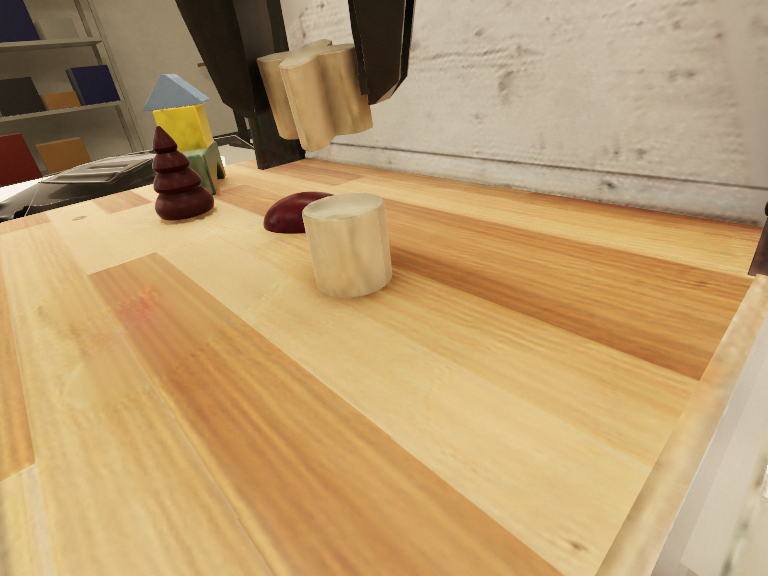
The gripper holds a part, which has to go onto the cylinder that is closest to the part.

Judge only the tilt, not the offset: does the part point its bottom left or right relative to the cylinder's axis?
Right
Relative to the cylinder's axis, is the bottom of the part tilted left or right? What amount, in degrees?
Right, 4°
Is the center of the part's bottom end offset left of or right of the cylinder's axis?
Left
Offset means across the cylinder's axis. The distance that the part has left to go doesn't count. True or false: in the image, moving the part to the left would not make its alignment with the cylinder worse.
False
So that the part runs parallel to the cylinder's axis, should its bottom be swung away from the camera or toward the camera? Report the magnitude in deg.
Toward, 11°
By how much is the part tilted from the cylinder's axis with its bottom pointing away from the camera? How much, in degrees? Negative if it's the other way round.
11
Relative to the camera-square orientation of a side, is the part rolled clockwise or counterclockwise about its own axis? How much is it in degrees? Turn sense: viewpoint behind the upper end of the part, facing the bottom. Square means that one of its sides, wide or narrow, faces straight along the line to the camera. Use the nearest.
Counterclockwise, 25°
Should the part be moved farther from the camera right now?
No
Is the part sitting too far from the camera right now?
Yes
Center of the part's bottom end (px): [325, 131]
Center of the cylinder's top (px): [342, 204]
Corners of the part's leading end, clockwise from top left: [278, 136], [338, 113], [375, 126], [309, 153]
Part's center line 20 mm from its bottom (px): [310, 67]
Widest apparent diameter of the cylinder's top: 83 px
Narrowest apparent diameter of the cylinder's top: 25 px
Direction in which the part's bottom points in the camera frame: [0.14, 0.75, 0.65]
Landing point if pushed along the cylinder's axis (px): [336, 197]
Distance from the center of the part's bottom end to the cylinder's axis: 9.9 mm
